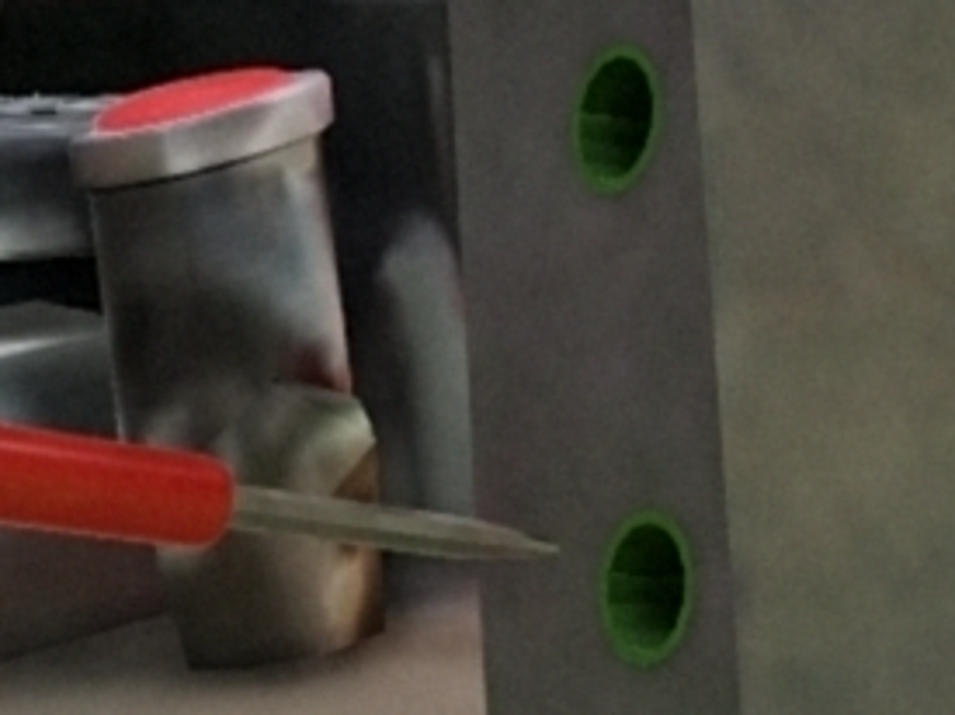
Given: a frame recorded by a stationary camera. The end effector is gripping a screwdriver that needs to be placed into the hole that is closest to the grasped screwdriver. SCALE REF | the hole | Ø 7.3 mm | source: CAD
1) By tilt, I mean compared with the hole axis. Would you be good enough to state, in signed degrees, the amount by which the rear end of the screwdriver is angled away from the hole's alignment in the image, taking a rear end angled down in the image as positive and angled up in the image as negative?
-3°
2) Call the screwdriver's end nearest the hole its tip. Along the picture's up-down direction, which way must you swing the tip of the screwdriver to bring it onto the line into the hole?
Upward
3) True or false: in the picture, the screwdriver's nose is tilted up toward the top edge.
False
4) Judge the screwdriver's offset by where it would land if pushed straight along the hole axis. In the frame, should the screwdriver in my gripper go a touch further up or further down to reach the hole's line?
down
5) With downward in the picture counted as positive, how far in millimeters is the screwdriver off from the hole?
-2 mm
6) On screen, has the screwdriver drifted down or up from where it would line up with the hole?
Up
